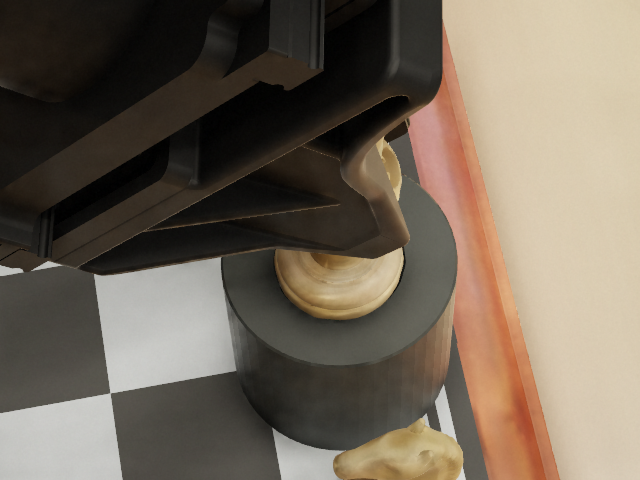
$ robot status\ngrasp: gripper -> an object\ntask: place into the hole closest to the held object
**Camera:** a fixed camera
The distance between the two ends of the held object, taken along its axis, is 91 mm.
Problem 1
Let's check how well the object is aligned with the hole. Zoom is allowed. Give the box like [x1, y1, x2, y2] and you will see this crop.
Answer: [190, 100, 450, 360]
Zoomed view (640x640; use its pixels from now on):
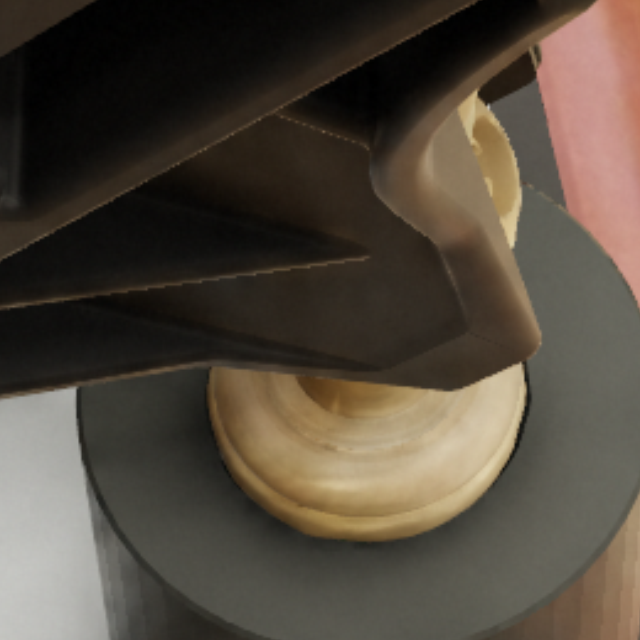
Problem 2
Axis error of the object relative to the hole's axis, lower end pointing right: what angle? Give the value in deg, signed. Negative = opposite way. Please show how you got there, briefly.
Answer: Lower end at x=365, y=398
10 mm back along its center line: x=366, y=358
If it were straight, that would be at x=364, y=350
The difference has a component of 2.3 px right
At about 10.67 px/mm, that's 2.3 / 10.67 = 0.2 mm
Its upper end leans asin(0.2 / 10) = 1° that way, so its lower end points left
Answer: -1
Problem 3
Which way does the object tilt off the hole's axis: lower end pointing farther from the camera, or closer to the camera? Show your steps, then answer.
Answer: If it were straight, the object would be seen about 27° from end-on
It's seen about 22° from end-on
Its upper end leans 27 - 22 = 5° closer to the camera, so its lower end points farther from the camera
Answer: farther
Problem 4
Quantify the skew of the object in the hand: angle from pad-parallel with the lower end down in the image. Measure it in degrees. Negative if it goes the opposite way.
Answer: 0
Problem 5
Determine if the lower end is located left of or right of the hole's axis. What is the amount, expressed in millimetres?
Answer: left, 0.1 mm
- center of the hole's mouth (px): x=366, y=391
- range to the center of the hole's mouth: 44.6 cm
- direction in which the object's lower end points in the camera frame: [0.00, 0.39, 0.92]
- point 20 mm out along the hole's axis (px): x=363, y=292
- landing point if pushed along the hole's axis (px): x=366, y=406
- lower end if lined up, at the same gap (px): x=366, y=383
